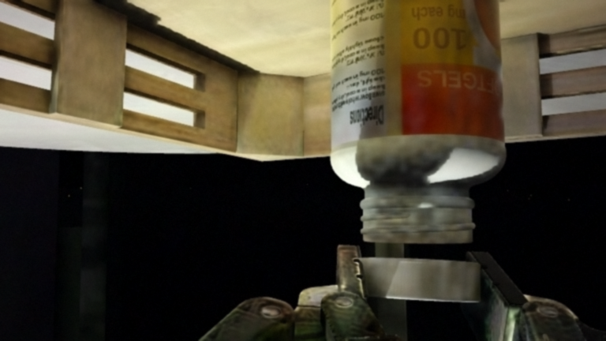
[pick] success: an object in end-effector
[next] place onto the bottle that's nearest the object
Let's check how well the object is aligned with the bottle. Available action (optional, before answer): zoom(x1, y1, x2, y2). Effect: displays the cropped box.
zoom(330, 151, 520, 341)
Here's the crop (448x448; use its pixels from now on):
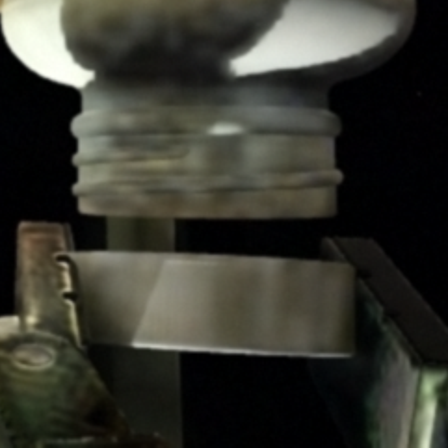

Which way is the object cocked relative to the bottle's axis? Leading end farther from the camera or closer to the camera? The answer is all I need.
Farther

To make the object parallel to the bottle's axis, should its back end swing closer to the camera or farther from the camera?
Farther

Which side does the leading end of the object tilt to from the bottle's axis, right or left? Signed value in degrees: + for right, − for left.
1.2

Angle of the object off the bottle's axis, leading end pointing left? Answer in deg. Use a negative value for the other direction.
-1.2
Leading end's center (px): (201, 260)
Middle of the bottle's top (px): (204, 213)
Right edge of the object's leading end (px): (354, 266)
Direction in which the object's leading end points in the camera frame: [0.05, -0.98, 0.21]
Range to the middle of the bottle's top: 16.4 cm
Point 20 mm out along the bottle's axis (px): (208, 361)
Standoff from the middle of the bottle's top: 6 mm
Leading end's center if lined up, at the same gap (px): (205, 260)
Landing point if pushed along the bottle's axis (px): (200, 213)
